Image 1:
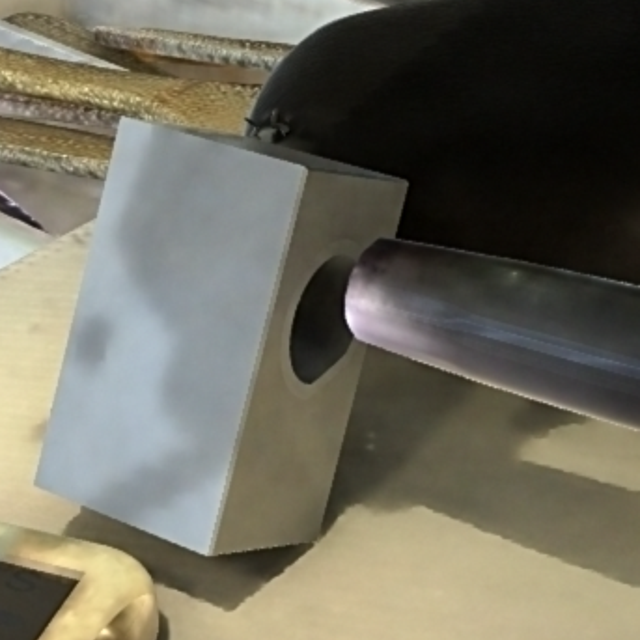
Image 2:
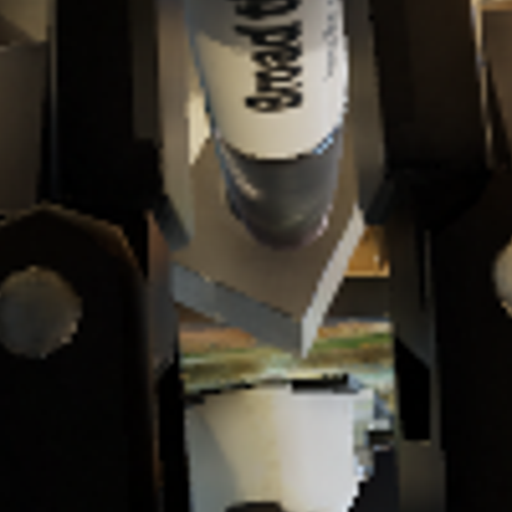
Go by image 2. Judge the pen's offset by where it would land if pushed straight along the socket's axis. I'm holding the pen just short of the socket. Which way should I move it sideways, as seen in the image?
Left.
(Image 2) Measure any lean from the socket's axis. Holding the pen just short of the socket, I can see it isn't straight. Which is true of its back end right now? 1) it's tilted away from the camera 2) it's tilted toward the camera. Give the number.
2
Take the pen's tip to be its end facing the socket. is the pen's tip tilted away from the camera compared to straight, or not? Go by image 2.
yes
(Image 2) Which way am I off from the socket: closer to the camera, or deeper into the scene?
Closer to the camera.
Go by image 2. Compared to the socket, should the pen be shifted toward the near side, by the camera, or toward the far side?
Toward the far side, 9.5 mm.
